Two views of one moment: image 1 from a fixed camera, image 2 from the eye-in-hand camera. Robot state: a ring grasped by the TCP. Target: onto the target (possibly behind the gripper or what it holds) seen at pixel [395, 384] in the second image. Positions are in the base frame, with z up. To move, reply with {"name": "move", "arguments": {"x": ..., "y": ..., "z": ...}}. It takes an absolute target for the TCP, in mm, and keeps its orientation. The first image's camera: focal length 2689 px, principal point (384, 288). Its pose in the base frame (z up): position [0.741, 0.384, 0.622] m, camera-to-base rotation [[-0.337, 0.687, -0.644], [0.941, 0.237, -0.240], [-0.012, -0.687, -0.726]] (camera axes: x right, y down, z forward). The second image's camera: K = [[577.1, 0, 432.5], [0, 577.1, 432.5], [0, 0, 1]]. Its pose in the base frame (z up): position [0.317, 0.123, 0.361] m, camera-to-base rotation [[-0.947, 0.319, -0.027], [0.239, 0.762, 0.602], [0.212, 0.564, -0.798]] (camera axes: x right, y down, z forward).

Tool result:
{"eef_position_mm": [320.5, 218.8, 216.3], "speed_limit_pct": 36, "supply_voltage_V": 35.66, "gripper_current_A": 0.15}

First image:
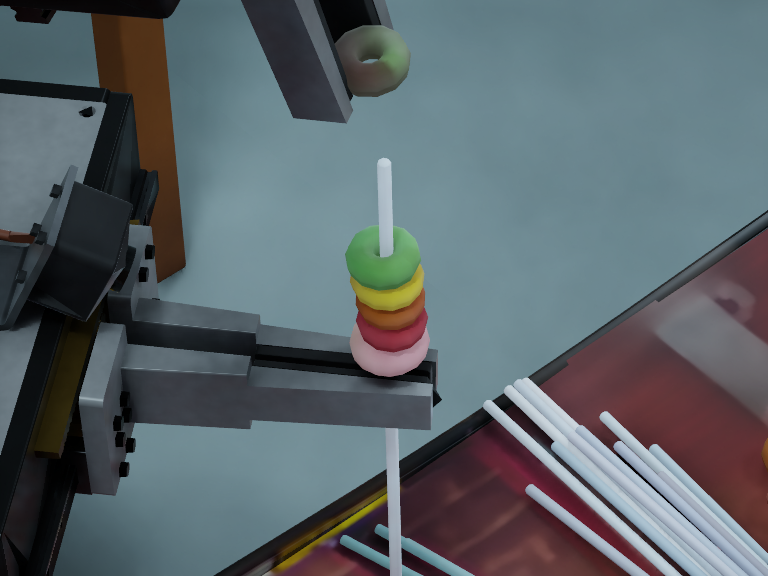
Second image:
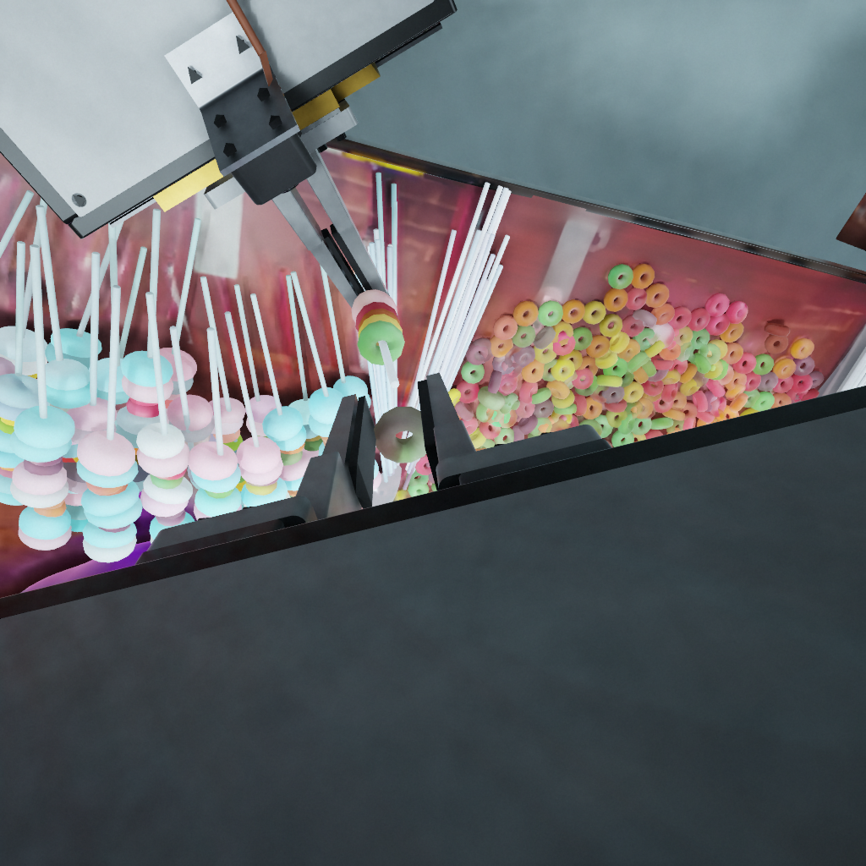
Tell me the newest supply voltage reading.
35.66 V
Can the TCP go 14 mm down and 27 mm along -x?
{"name": "move", "arguments": {"x": 293.5, "y": 218.8, "z": 202.3}}
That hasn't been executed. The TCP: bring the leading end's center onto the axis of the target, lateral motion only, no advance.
{"name": "move", "arguments": {"x": 318.8, "y": 220.7, "z": 216.3}}
